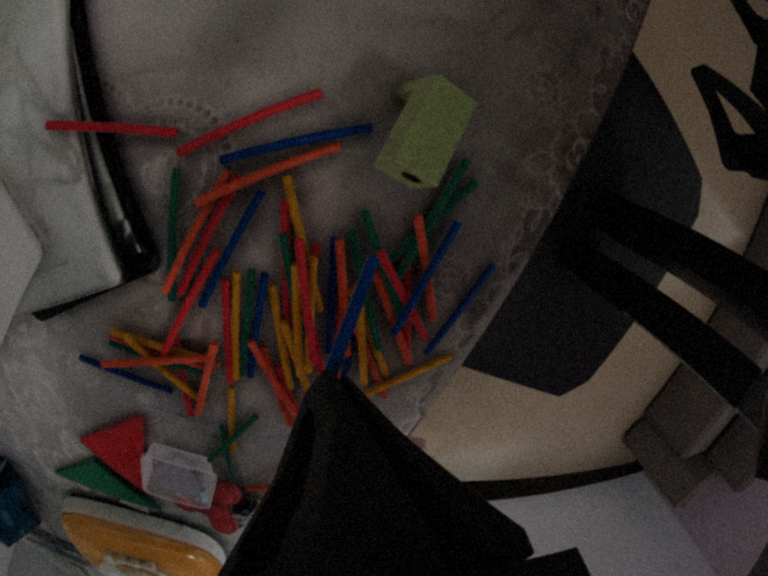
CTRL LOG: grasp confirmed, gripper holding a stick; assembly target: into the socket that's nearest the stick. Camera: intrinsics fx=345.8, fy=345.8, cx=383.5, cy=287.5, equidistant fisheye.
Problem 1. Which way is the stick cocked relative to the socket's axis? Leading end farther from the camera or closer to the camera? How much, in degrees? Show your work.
If it were straight, the stick would be seen about 89° from end-on
It's seen about 68° from end-on
Its tail end leans 89 - 68 = 21° closer to the camera, so its leading end points farther from the camera
Answer: farther, 21 degrees
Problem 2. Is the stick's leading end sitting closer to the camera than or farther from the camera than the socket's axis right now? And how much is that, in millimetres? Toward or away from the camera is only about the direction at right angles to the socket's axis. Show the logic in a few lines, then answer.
Leading end at (374, 257), socket at (410, 177)
Gap along the axis ≈ 31.5 mm
Pushed straight in, it lands at (408, 183)
Its miss has a component of 6.3 px farther from the camera
Scale that way ≈ 0.67 px/mm
Offset = 6.3 / 0.67 = 9.4 mm
Answer: farther, 9.4 mm
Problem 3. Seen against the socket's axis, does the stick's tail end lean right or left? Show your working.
Leading end at (374, 257)
30 mm back along its center line: (346, 331)
If it were straight, that would be at (341, 328)
The difference has a component of 5.4 px right
At about 2.7 px/mm, that's 5.4 / 2.7 = 2.0 mm
Its tail end leans asin(2.0 / 30) = 4° that way, so its leading end points left
Answer: right
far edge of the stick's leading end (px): (373, 259)
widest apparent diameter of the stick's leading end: 13 px
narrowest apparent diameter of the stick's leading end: 5 px
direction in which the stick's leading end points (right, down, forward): [0.32, -0.89, 0.31]
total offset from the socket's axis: 9.5 mm
